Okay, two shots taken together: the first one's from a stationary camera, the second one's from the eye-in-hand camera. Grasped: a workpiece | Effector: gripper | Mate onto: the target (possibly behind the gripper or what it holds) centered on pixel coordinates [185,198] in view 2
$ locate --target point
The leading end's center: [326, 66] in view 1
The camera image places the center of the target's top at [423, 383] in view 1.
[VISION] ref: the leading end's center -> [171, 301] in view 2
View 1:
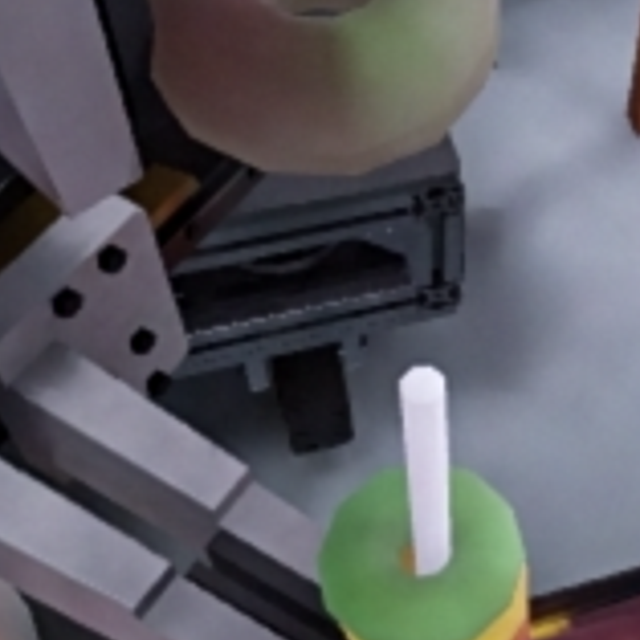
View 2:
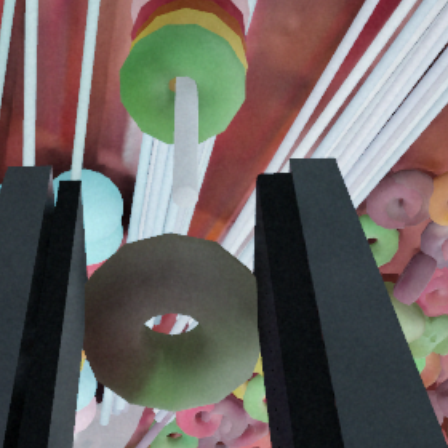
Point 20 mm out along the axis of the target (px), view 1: [417, 210]
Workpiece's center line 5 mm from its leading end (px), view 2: [171, 331]
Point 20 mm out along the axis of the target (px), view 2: [187, 291]
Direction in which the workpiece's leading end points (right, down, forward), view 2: [0.07, -0.58, 0.81]
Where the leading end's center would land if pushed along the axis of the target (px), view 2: [172, 161]
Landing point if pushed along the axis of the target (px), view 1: [357, 352]
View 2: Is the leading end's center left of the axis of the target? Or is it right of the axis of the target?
Left
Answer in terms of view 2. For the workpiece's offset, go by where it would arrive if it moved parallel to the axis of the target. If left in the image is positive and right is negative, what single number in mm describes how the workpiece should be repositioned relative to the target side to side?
-1.6 mm
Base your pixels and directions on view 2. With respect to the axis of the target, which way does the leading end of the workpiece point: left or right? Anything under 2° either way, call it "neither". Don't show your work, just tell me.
neither
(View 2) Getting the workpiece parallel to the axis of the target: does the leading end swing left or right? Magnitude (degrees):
Right, 1°
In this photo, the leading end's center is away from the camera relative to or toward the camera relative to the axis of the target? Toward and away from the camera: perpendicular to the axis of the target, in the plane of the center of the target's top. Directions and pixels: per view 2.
Toward
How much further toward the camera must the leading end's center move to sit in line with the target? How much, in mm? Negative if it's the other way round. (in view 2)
-5.1
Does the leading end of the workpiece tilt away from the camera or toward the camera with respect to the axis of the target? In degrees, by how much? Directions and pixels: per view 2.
0°
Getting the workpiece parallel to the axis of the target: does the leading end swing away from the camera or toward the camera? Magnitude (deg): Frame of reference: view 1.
0°
